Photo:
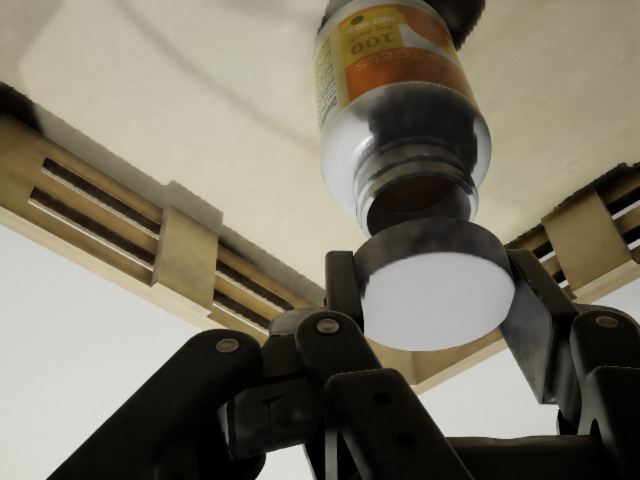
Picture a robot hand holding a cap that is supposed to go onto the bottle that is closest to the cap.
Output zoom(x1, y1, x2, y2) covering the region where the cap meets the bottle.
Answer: zoom(250, 0, 630, 380)
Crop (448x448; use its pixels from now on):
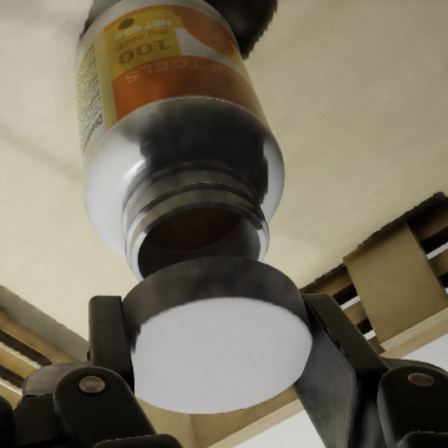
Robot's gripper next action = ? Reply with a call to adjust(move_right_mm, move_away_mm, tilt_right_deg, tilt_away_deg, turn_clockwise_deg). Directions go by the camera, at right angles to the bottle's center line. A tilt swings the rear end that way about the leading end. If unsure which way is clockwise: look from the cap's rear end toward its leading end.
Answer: adjust(1.3, 11.7, 3, -3, 0)
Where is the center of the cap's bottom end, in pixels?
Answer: (208, 321)
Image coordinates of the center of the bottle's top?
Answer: (199, 256)
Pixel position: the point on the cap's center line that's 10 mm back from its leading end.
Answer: (214, 358)
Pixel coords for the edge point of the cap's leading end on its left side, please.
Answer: (116, 337)
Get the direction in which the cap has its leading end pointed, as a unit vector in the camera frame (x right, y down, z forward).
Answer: [-0.02, -0.74, 0.67]
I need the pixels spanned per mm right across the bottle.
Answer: 3.9
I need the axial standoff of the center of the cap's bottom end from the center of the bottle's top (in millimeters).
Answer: 32.8 mm
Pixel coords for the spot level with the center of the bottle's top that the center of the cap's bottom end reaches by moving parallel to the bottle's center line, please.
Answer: (186, 223)
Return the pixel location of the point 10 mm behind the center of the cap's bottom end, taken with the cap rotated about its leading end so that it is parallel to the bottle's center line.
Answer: (216, 356)
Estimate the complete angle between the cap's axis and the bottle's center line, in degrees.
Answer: 4°
